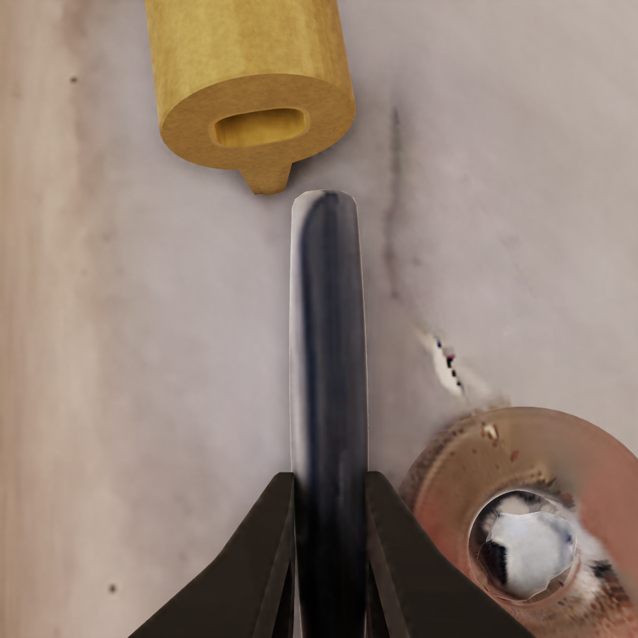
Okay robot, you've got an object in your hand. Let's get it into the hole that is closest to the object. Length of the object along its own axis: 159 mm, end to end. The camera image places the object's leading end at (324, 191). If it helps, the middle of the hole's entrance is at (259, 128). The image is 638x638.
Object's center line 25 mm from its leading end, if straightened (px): (345, 319)

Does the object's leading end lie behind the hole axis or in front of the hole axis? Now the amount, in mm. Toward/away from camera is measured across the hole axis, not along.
2 mm behind

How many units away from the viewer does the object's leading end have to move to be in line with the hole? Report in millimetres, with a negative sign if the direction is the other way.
-2
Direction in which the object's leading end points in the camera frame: [-0.02, -0.99, 0.14]
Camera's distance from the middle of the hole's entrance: 13.4 cm

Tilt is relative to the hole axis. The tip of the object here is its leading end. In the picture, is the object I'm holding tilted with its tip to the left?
No

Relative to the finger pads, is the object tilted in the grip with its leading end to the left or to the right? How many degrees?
0.7° left
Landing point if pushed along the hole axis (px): (313, 125)

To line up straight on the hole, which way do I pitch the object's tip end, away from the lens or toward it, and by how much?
Away from the lens, 3.3°

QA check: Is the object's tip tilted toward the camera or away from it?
The tip is tilted 3.3° toward the camera.
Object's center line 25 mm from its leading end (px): (326, 322)
